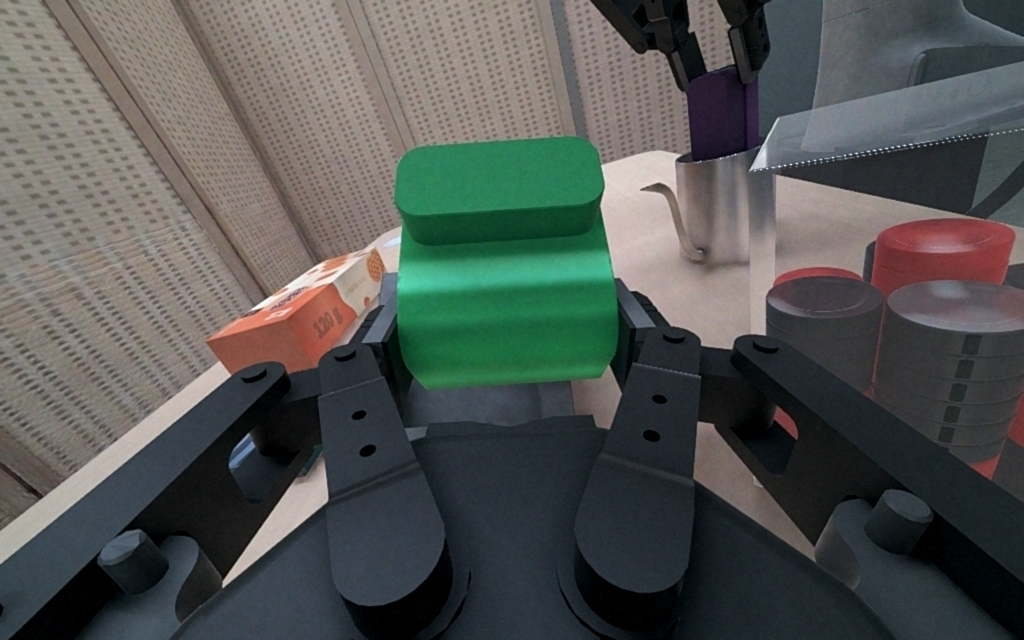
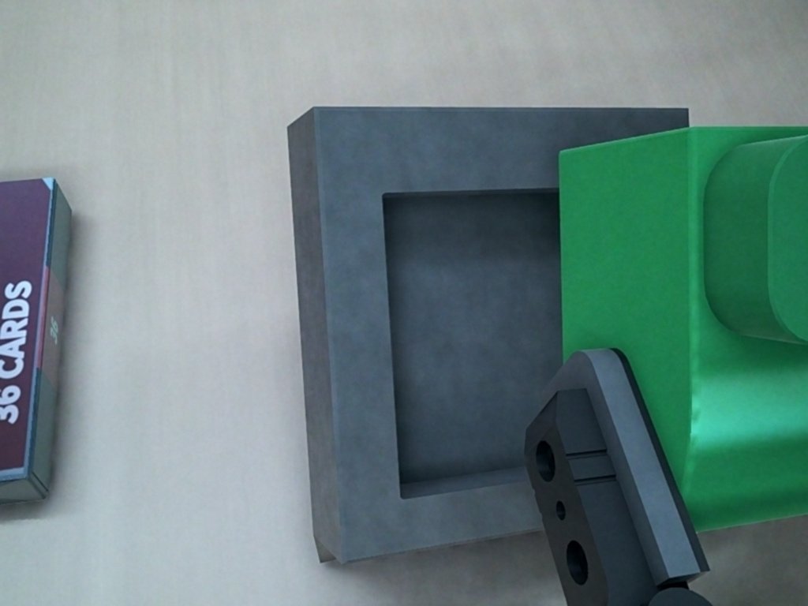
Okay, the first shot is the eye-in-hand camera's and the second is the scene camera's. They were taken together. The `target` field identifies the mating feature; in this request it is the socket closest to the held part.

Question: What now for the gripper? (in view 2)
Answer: Swing the held part's back end 3 degrees up in the image, pivoting on its leading end. Move the held part 6 mm down in the image and 19 mm towards the camera. Then slide it straight in.
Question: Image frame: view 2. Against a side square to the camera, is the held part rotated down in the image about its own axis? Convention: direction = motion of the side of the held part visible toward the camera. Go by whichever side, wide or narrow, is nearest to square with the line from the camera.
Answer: Yes
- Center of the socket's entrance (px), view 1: (468, 354)
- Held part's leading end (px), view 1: (508, 305)
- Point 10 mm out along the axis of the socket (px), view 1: (466, 345)
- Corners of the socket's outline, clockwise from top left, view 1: (404, 299), (531, 292), (544, 419), (393, 428)
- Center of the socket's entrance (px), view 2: (528, 334)
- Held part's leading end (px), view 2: (708, 316)
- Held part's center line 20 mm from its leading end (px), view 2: (783, 326)
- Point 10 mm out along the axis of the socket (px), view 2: (550, 337)
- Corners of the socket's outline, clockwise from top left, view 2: (381, 192), (644, 185), (658, 461), (400, 500)
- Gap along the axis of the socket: 36 mm
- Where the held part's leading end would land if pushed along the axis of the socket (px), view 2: (603, 311)
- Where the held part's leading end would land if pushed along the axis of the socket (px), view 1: (509, 344)
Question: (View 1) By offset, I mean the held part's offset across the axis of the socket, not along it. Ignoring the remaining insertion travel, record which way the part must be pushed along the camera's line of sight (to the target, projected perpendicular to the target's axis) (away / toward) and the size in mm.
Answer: Toward, 2 mm
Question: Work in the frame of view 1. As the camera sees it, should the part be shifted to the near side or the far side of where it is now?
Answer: the near side
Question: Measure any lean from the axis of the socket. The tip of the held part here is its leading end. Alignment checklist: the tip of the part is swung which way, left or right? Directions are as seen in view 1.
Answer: right
